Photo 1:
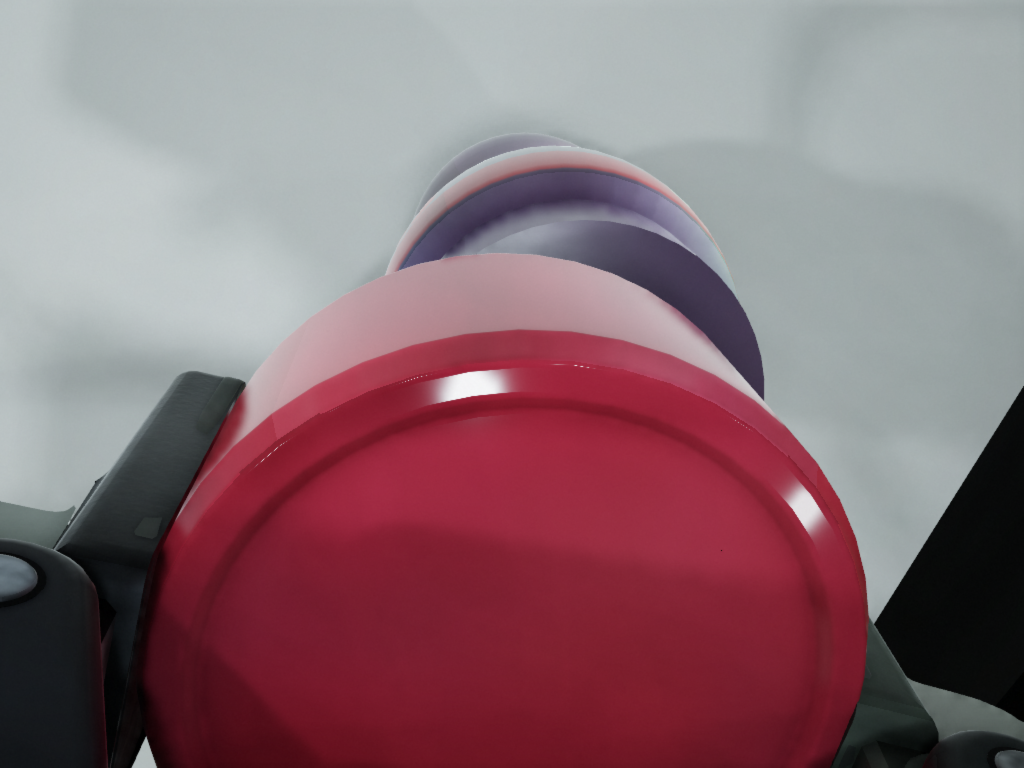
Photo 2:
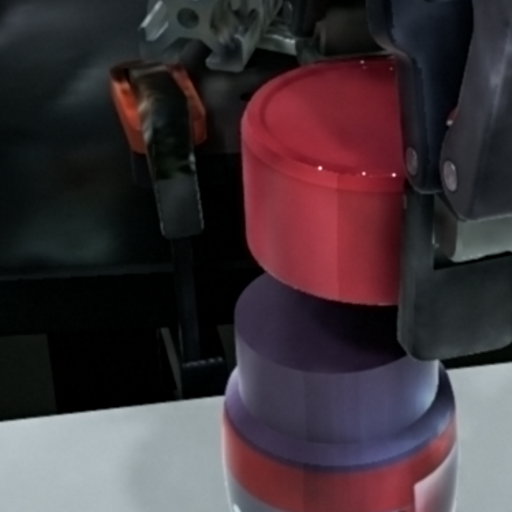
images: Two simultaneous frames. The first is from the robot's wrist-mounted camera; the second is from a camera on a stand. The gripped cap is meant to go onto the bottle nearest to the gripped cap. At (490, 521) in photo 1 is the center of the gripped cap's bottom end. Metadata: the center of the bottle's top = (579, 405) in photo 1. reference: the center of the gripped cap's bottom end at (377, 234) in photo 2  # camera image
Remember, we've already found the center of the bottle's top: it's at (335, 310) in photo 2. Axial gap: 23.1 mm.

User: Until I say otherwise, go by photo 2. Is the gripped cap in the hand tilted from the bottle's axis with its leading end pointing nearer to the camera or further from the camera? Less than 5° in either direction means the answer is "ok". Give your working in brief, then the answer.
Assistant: If it were straight, the gripped cap would be seen about 56° from end-on
It's seen about 59° from end-on
Its back end leans 59 - 56 = 3° further from the camera, so its leading end points nearer to the camera
So: ok
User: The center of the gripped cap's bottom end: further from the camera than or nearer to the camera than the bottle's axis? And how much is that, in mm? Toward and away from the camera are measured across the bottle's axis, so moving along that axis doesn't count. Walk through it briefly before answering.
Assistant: Photo 2: leading end at (377, 234), bottle at (335, 310)
Photo 1: leading end at (490, 521), bottle at (579, 405)
Let g be the gap along the axis, d the offset away from photo 2's camera, and s the offset to the right in photo 2
s ≈ 8.9 mm
In photo 2 it looks 14.7 mm out along the axis: 0.8 g + 0.6 d - 0.01 s = 14.7
In photo 1 it looks -11.0 mm across the axis (right is positive): 0.62 d - 0.79 s = -11.0
Solving: g = 23.3 mm, d = -6.4 mm
So: 6.4 mm nearer
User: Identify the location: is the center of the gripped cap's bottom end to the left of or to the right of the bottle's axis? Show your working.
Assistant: Leading end at (377, 234), bottle at (335, 310)
Gap along the axis ≈ 23.1 mm
Pushed straight on, it lands at (379, 328)
Its miss has a component of 43.7 px to the right
Scale that way ≈ 4.89 px/mm
Offset = 43.7 / 4.89 = 8.9 mm
So: Right
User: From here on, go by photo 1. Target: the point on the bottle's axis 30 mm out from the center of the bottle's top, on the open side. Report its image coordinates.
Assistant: (612, 511)
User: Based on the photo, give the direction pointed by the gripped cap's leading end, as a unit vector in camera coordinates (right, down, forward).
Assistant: [-0.07, -0.33, 0.94]
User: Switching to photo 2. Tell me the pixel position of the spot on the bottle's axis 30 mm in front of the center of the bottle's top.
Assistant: (331, 188)
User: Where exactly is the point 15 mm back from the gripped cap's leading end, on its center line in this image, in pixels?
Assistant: (377, 168)
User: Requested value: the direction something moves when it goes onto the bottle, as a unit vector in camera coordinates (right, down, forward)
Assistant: [0.05, 0.86, 0.51]
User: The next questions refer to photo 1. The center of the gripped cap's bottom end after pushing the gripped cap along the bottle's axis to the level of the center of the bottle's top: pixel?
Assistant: (487, 438)
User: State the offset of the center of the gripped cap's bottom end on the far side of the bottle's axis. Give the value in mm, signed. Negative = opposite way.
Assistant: 2.0
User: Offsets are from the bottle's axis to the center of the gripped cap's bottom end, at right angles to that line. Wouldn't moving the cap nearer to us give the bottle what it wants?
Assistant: Yes
